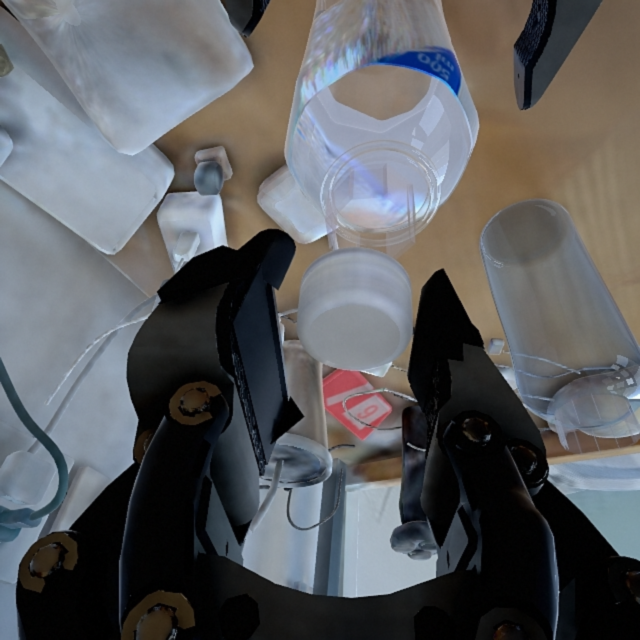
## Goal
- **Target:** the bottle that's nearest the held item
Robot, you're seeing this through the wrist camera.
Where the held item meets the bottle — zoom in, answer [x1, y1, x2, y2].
[230, 120, 480, 370]
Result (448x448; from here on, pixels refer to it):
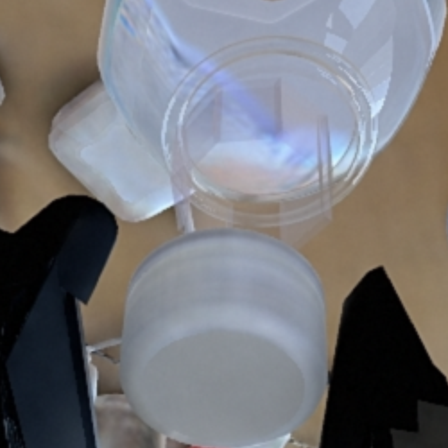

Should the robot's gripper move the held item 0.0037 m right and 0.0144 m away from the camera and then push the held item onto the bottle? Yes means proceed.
No. That move goes the wrong way. Move the held item 0.0037 m right and 0.0144 m towards the camera. Then push it straight on.
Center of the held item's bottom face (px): (224, 304)
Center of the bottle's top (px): (252, 200)
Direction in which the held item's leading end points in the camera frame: [0.07, -0.72, 0.69]
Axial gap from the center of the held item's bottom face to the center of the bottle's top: 0.0067 m
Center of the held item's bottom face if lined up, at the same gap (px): (251, 229)
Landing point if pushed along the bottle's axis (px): (225, 275)
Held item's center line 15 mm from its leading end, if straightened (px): (221, 378)
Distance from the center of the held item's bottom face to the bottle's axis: 0.0149 m
